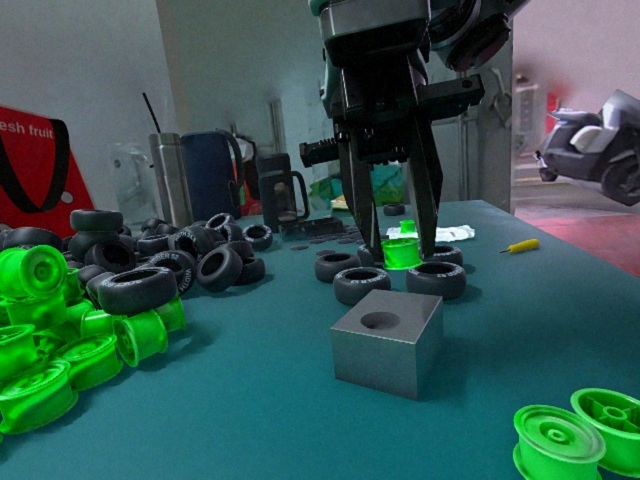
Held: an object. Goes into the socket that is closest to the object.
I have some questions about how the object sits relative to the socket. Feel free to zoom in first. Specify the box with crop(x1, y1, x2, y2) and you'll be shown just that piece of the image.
crop(330, 190, 510, 370)
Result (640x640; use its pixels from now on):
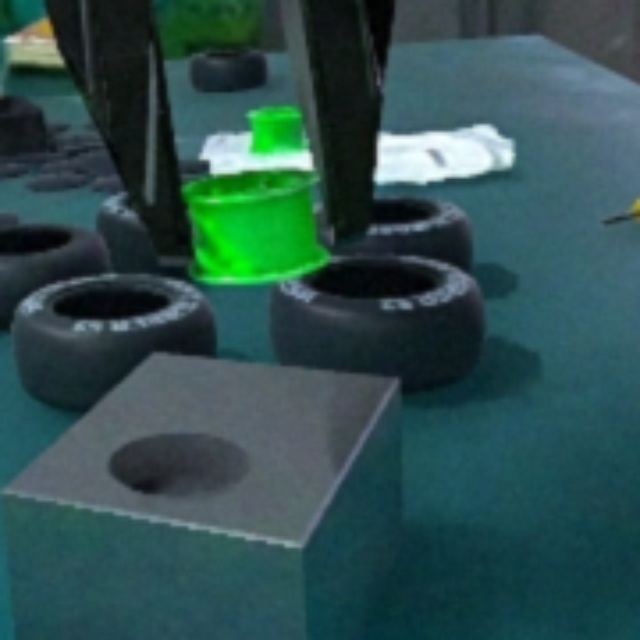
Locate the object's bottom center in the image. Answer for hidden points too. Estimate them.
(257,264)
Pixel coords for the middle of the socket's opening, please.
(178,462)
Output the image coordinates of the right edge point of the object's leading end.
(329,256)
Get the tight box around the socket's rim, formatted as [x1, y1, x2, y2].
[108, 433, 250, 496]
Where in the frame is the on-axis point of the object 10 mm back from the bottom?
(249,198)
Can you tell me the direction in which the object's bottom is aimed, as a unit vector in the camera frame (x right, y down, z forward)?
[0.17, 0.97, 0.15]
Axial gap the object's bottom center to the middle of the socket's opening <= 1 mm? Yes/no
no
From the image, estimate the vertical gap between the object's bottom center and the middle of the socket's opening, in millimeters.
30.9 mm
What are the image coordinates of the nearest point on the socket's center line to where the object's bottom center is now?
(165,270)
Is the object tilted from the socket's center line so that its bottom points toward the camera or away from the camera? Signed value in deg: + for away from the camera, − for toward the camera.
-2
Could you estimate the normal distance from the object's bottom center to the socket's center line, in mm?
13.4 mm
